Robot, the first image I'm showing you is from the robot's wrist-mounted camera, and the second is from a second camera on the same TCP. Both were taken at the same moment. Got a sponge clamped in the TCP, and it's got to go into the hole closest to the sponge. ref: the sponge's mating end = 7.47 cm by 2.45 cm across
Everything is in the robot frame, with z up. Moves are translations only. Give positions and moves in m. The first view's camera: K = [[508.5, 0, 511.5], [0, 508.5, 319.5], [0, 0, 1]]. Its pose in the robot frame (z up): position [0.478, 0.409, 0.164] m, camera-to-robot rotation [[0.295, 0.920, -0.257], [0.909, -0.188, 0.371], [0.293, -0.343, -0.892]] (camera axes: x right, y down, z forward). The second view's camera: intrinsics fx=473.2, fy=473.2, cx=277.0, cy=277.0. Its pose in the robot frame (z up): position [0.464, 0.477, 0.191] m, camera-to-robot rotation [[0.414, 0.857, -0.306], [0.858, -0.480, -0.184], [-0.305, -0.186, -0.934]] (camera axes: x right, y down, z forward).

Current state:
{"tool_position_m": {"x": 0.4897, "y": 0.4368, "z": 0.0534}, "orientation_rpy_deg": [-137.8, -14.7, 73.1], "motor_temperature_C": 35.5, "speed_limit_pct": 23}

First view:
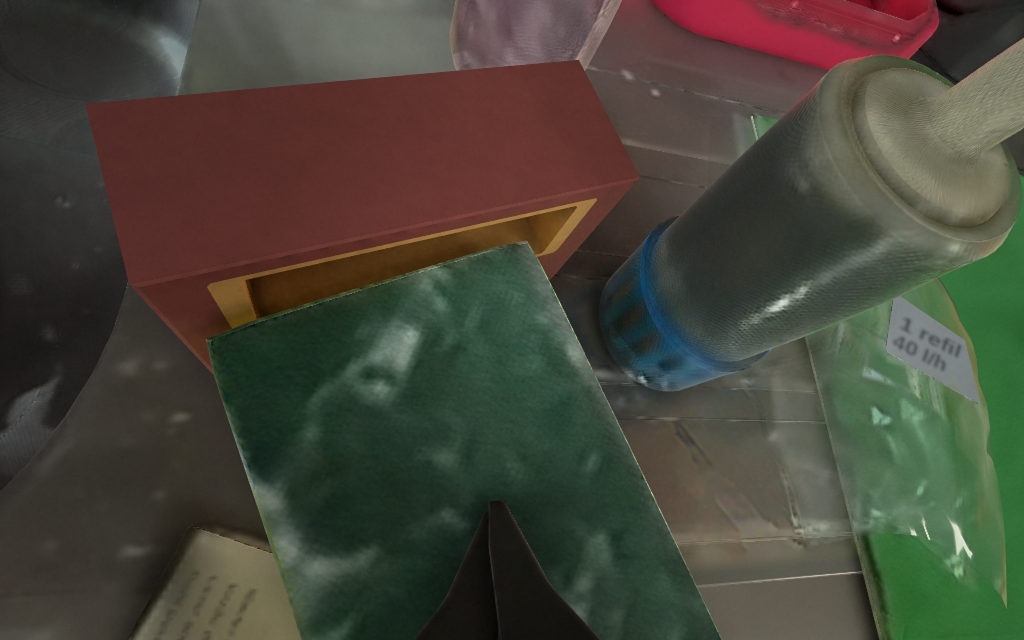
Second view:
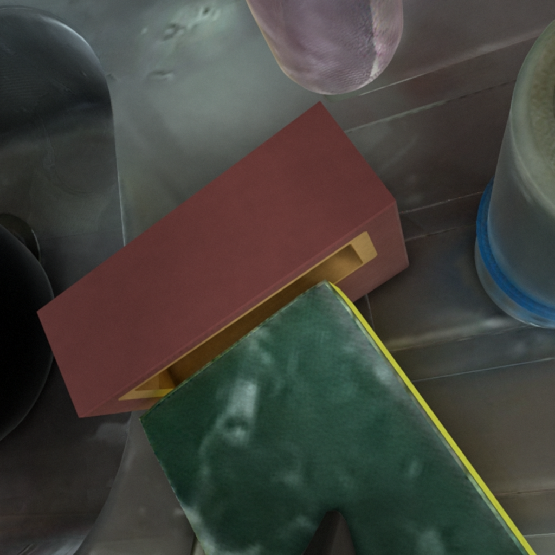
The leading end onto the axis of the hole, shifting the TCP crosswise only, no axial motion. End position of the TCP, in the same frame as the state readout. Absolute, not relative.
{"x": 0.4887, "y": 0.4470, "z": 0.0624}
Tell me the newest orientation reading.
[-137.8, -14.7, 73.1]
